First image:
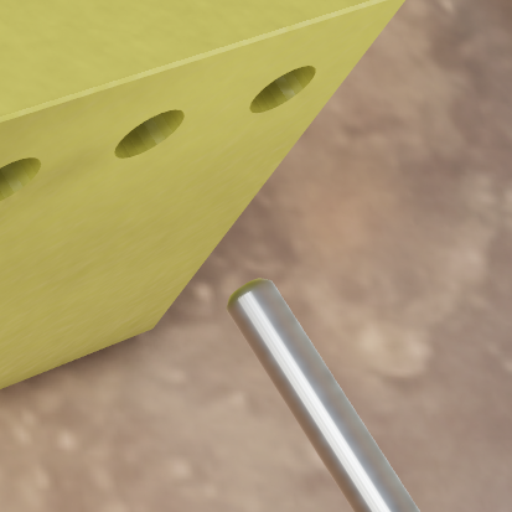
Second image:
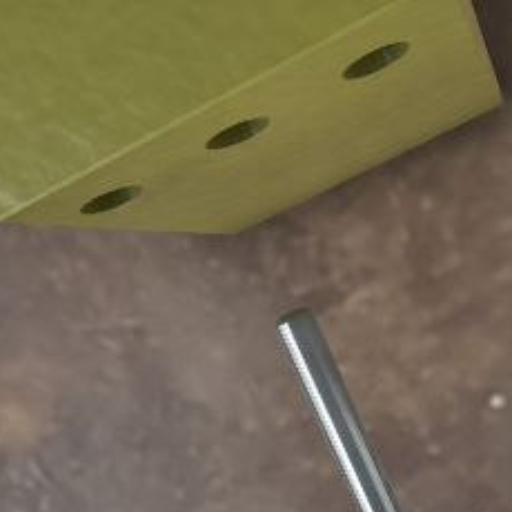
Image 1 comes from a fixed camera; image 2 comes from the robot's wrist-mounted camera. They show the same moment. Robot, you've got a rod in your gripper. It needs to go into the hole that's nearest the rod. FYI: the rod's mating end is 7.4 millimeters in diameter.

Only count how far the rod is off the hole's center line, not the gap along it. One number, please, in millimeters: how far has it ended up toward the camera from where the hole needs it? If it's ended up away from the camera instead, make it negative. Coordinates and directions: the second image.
+3 mm
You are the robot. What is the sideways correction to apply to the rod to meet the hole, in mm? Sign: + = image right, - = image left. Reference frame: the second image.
+4 mm
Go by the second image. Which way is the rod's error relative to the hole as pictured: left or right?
Left
